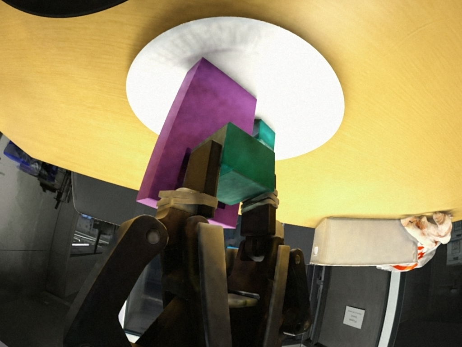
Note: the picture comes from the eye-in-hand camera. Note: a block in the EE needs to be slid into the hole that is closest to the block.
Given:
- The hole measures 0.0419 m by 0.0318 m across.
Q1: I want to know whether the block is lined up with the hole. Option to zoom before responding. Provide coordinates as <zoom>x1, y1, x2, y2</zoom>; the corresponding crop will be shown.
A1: <zoom>150, 120, 280, 250</zoom>
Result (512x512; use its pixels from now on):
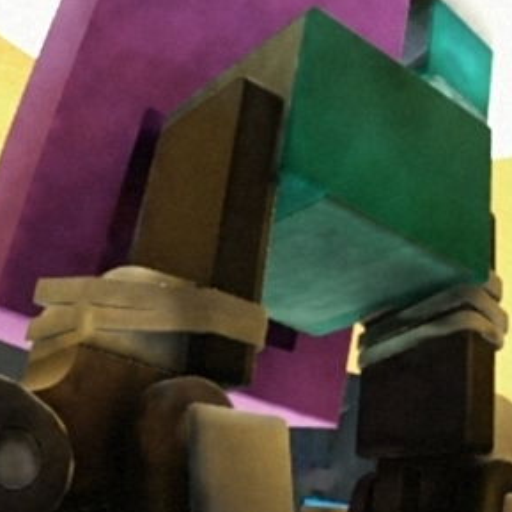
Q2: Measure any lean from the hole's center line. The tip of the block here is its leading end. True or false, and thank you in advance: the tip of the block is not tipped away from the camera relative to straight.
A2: True
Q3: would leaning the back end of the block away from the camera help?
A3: no
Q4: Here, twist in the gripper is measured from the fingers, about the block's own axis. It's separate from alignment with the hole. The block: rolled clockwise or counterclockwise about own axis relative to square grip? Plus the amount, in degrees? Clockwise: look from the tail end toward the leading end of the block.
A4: 3° clockwise
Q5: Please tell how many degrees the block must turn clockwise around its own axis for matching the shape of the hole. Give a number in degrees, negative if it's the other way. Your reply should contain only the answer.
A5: -1
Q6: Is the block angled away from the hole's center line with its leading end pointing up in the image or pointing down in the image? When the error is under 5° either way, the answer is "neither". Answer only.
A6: down
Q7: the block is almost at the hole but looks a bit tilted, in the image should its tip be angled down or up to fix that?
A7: its tip should be angled up.
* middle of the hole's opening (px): (221, 236)
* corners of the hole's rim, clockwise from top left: (145, 104), (324, 200), (293, 358), (93, 279)
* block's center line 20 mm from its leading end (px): (316, 192)
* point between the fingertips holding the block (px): (337, 166)
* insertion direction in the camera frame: [-0.66, 0.18, 0.73]
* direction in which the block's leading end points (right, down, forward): [-0.64, 0.30, 0.71]
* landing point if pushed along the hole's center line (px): (219, 235)
